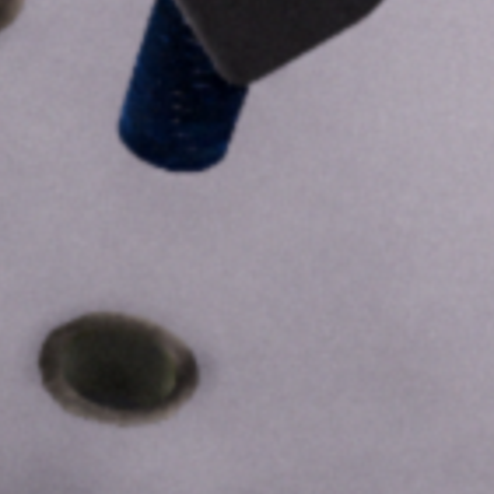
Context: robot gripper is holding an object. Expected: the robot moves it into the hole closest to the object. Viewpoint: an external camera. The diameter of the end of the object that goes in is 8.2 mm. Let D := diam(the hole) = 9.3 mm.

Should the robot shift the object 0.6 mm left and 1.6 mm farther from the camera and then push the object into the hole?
No. Swing the object's rear end 5 deg left, pivoting on its leading end. Then make that move, and guide it straight in.
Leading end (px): [172, 136]
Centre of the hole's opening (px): [118, 368]
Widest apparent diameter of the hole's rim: 118 px
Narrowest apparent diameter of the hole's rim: 81 px
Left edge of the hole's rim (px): [59, 356]
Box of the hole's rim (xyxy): [60, 327, 176, 410]
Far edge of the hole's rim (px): [126, 328]
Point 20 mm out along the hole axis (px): [150, 202]
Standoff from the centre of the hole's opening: 28.9 mm
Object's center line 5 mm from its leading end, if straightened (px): [181, 89]
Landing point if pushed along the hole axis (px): [123, 383]
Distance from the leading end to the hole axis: 1.7 mm
